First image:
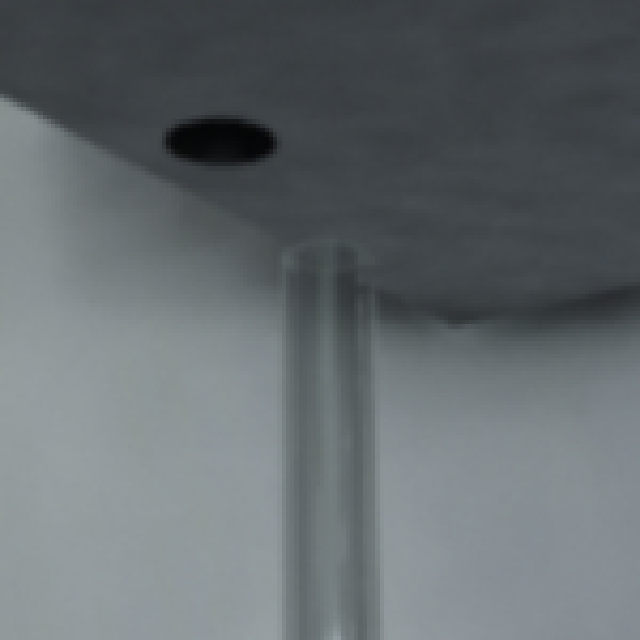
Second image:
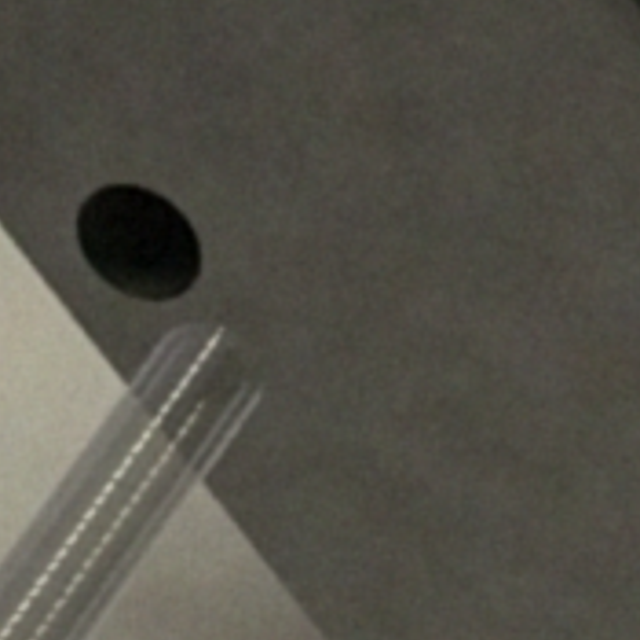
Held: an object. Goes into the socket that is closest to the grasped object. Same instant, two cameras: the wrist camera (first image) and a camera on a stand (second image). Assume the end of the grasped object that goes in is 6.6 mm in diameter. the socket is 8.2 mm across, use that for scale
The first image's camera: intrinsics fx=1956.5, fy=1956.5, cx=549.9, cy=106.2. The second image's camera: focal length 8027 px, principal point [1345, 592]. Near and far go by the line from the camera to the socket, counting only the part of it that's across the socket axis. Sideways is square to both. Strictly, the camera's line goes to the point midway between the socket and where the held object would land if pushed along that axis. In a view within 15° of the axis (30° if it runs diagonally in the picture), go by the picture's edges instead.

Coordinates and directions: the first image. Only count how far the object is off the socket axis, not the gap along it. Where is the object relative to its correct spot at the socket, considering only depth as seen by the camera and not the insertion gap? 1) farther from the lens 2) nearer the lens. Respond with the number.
1
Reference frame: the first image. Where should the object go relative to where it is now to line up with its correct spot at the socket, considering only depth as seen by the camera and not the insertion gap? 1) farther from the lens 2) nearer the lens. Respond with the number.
2
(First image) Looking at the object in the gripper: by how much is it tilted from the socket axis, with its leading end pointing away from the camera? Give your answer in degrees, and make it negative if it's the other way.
-0.3
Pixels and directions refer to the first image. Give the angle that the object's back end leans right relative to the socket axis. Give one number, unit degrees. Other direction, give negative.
0.7
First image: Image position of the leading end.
[326, 255]
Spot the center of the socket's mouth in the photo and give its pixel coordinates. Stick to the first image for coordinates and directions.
[221, 142]
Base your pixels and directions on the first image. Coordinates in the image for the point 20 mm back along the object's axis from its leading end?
[330, 526]
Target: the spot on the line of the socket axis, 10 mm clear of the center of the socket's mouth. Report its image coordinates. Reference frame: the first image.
[217, 270]
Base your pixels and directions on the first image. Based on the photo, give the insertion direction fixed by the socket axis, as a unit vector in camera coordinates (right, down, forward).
[-0.05, -0.90, 0.43]
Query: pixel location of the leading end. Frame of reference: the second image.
[210, 370]
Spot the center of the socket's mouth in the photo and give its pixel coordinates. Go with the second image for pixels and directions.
[138, 242]
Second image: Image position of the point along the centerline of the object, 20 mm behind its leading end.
[75, 557]
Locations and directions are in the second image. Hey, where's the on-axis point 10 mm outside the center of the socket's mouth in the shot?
[70, 330]
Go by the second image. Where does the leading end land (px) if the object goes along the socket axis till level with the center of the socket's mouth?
[261, 301]
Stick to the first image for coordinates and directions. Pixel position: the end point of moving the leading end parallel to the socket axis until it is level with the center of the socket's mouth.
[326, 158]
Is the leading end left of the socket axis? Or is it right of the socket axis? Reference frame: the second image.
Right
